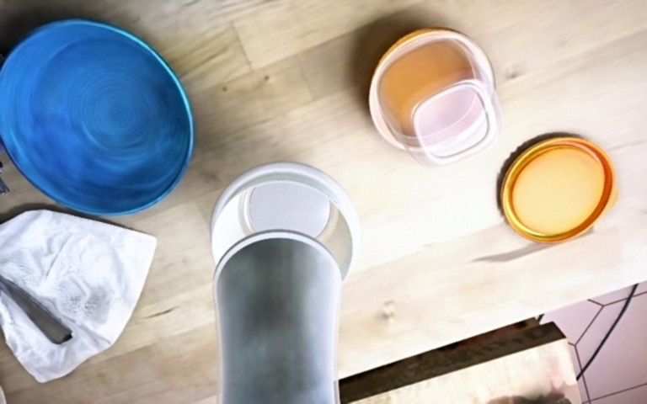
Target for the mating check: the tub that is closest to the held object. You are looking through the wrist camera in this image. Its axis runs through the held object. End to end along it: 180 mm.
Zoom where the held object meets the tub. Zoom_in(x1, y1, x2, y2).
zoom_in(120, 54, 470, 404)
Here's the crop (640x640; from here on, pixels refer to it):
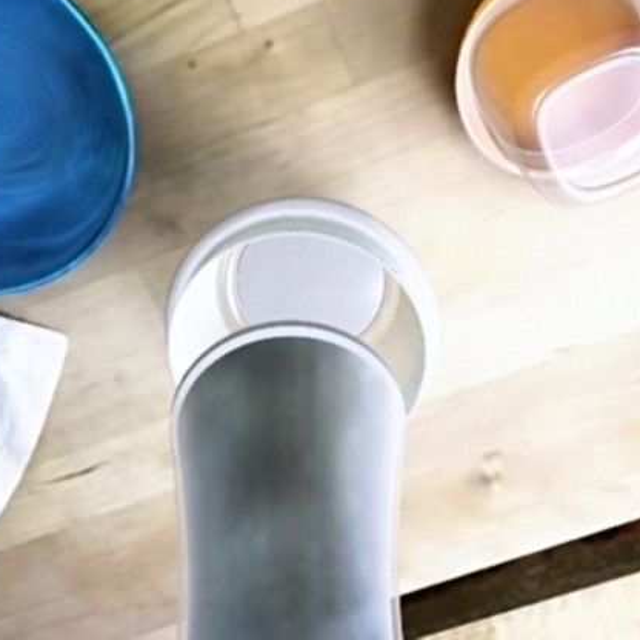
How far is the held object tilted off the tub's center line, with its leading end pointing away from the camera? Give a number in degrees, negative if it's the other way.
-2
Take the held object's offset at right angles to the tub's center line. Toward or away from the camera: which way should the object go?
Away from the camera
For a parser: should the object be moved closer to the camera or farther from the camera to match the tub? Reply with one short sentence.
It should be moved farther from the camera.
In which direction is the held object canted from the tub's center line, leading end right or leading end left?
Left
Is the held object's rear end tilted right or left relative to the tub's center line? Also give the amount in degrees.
Right, 5 deg
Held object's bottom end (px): (289, 423)
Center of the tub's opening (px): (298, 357)
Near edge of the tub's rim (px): (318, 236)
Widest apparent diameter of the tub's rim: 254 px
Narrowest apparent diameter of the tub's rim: 228 px
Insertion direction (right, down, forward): [-0.01, -0.34, 0.94]
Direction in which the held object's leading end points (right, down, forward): [-0.10, -0.38, 0.92]
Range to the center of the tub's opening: 27.4 cm
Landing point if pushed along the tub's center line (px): (302, 344)
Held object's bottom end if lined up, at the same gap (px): (284, 439)
